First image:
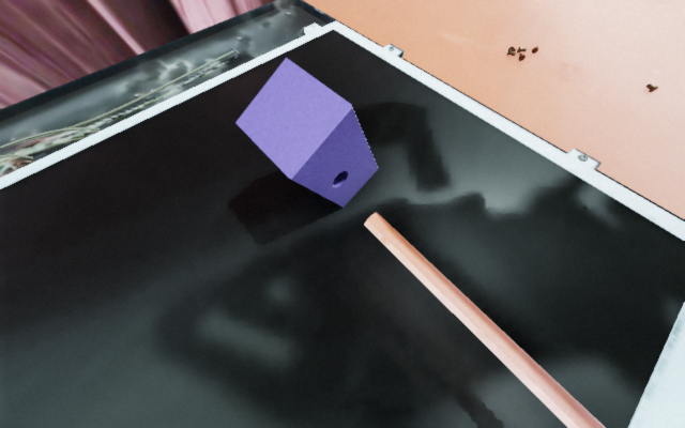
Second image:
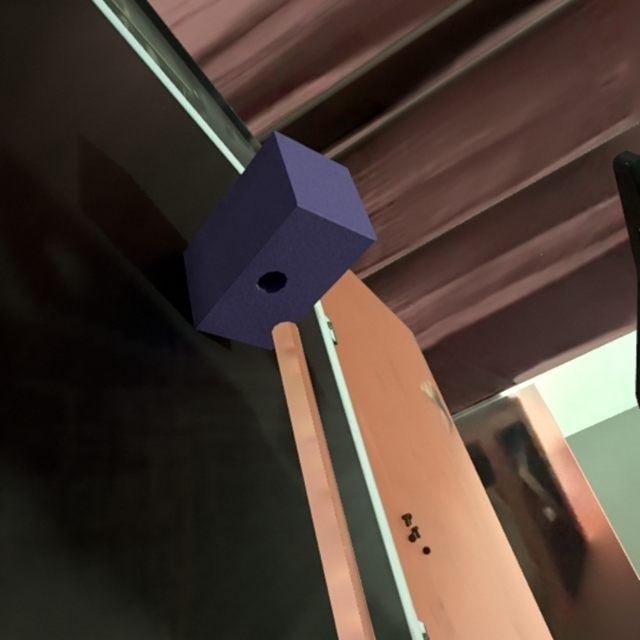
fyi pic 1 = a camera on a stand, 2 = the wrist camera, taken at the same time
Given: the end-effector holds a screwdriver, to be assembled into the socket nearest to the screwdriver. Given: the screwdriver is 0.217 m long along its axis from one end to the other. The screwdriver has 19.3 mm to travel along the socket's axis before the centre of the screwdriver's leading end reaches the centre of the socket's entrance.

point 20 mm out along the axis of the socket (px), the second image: (287, 342)
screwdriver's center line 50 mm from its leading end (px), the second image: (337, 531)
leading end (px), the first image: (370, 218)
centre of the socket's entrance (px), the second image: (272, 282)

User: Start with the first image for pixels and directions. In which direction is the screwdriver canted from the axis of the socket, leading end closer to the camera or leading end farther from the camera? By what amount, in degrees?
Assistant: farther, 1 degree
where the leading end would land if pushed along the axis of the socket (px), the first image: (332, 183)
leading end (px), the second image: (284, 329)
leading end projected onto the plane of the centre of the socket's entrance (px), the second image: (269, 271)

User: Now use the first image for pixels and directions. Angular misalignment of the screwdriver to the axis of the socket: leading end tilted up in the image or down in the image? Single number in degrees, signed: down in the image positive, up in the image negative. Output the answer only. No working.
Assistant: -1
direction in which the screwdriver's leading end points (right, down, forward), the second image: [-0.23, -0.73, 0.64]
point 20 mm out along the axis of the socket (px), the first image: (378, 214)
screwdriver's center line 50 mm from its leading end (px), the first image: (507, 352)

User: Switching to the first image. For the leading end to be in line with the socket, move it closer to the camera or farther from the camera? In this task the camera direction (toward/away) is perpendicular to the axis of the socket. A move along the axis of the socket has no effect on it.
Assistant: farther

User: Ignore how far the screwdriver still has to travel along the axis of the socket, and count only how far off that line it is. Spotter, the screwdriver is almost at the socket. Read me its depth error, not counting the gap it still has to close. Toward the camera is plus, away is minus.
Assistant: +2.9 mm
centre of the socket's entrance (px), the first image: (340, 179)

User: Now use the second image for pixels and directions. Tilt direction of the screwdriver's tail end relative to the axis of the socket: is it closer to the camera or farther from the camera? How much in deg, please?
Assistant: closer, 2 degrees
